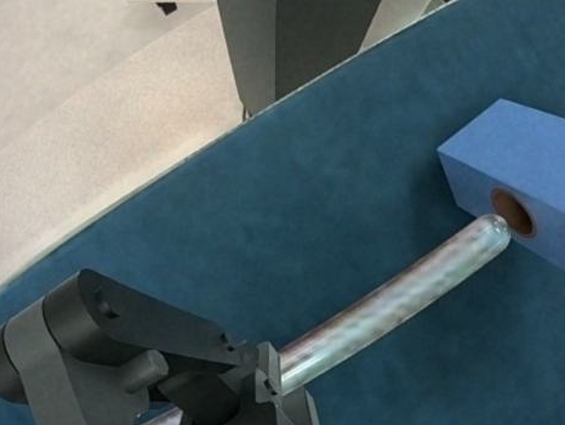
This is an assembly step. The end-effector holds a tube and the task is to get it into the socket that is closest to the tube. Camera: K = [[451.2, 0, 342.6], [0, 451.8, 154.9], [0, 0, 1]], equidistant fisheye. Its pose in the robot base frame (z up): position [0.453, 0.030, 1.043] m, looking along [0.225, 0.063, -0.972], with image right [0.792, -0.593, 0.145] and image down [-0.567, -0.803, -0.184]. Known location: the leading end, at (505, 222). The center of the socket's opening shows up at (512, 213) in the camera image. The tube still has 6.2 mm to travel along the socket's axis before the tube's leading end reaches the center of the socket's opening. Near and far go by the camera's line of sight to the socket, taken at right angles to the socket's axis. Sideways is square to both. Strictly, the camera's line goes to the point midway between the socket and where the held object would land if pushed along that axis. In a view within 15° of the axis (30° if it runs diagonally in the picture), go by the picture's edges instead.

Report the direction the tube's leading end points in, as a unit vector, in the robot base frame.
[0.99, -0.06, 0.10]
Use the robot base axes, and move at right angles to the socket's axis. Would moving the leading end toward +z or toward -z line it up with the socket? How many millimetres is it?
-z, 3.0 mm
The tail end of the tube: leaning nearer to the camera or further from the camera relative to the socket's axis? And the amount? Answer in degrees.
Further, 4.7 deg
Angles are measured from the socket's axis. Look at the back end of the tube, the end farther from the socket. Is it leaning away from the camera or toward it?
Away
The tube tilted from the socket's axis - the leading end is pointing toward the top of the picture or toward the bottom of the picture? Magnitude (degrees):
Down, 5.1 deg
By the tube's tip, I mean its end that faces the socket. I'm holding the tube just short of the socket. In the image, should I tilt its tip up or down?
Up
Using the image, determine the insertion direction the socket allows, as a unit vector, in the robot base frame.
[1.00, 0.00, 0.00]
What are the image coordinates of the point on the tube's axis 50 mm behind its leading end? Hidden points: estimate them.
(395, 301)
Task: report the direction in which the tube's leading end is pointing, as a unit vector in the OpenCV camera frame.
[0.84, -0.53, 0.12]
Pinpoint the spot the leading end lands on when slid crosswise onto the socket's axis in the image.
(502, 223)
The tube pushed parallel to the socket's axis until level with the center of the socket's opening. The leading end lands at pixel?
(516, 212)
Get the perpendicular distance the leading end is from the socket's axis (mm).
3.0 mm
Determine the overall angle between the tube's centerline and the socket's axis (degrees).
6.9 deg
